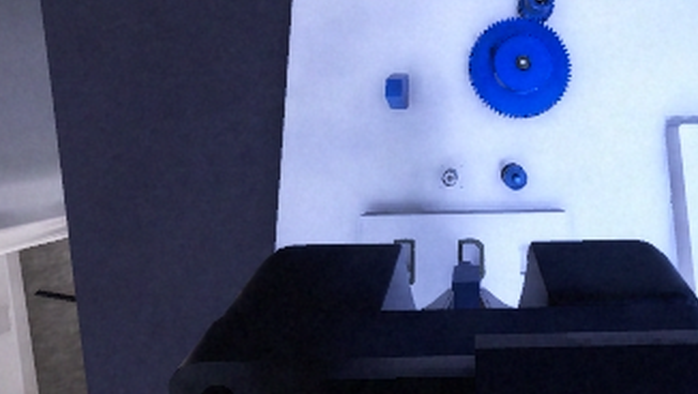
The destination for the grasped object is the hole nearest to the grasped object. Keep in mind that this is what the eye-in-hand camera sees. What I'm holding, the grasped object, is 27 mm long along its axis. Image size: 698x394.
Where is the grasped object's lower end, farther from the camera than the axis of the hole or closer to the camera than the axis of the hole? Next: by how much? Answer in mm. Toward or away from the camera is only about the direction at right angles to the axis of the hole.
farther, 1.6 mm
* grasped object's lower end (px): x=466, y=278
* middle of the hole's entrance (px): x=471, y=261
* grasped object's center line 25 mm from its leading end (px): x=466, y=306
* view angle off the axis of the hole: 20.4°
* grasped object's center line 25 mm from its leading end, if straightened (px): x=465, y=306
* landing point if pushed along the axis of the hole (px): x=466, y=264
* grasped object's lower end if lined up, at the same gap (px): x=471, y=275
